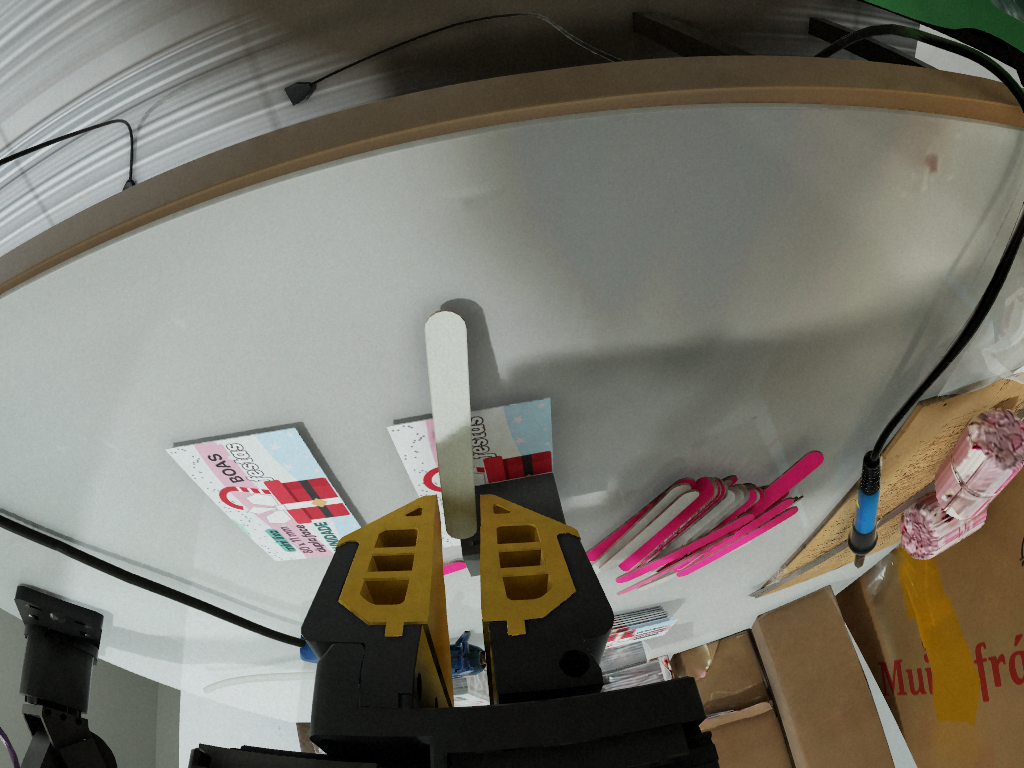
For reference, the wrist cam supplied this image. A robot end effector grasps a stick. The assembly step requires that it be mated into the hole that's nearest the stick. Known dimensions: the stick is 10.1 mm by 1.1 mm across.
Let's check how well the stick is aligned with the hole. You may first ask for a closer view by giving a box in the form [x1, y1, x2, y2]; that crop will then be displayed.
[390, 460, 510, 580]
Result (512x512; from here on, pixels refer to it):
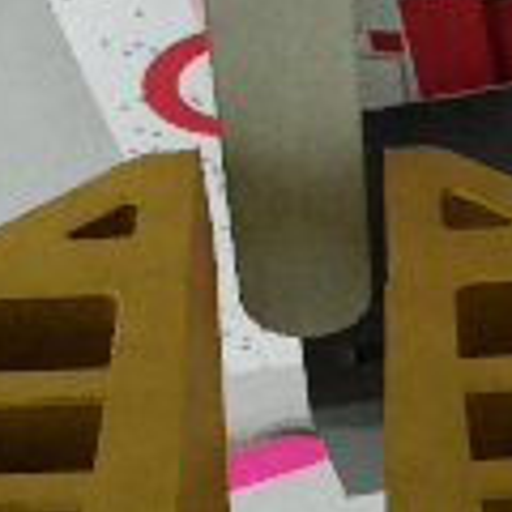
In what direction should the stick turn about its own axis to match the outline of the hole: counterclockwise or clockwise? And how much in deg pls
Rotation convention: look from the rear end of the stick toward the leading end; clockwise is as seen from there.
2.1° counterclockwise
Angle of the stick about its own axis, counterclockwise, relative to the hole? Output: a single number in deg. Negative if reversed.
-2.1
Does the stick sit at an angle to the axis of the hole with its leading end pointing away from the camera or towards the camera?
towards
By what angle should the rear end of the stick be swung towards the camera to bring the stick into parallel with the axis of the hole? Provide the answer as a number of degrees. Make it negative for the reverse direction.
13.2
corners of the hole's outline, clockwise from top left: [349, 344], [484, 320], [488, 341], [353, 365]
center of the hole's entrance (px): [418, 343]
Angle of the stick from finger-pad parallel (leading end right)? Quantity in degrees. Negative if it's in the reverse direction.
-0.1
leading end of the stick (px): [309, 332]
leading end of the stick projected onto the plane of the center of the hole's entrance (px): [320, 360]
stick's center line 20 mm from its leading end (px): [292, 152]
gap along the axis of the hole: 5 mm
